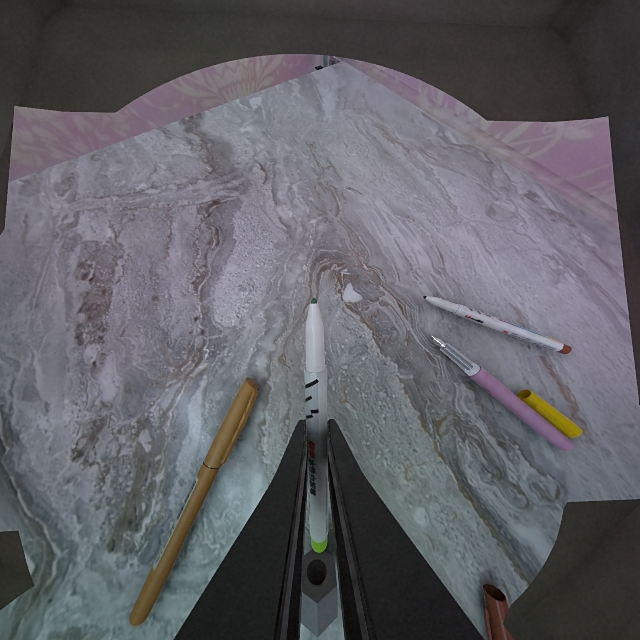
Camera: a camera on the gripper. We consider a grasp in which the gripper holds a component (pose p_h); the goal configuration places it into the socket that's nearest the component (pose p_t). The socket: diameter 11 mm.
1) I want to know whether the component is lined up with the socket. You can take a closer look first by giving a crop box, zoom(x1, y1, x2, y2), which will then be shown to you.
zoom(230, 450, 420, 640)
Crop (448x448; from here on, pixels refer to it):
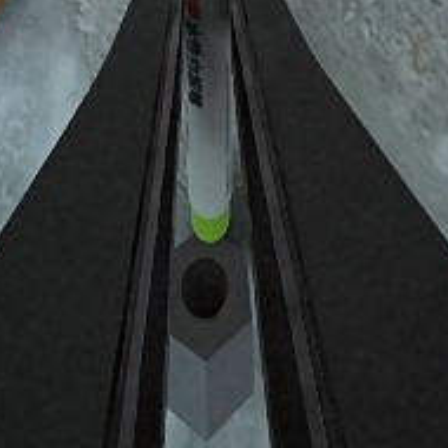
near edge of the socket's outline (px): (204, 319)
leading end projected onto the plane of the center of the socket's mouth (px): (211, 301)
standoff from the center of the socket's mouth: 18 mm
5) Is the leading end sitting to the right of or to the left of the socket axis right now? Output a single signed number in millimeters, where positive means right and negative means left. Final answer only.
2
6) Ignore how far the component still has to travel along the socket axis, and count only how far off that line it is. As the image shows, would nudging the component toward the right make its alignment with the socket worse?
Yes
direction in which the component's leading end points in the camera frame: [0.02, 0.99, 0.17]
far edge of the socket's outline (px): (204, 257)
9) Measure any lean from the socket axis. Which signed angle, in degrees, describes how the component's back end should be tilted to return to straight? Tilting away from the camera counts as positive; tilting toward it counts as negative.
+12.3°
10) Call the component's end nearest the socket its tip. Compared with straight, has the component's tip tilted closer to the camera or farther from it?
Farther from the camera.
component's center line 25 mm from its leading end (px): (208, 127)
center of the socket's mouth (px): (204, 286)
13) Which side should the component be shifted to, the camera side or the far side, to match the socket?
The far side, 3 mm.
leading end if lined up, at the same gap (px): (203, 204)
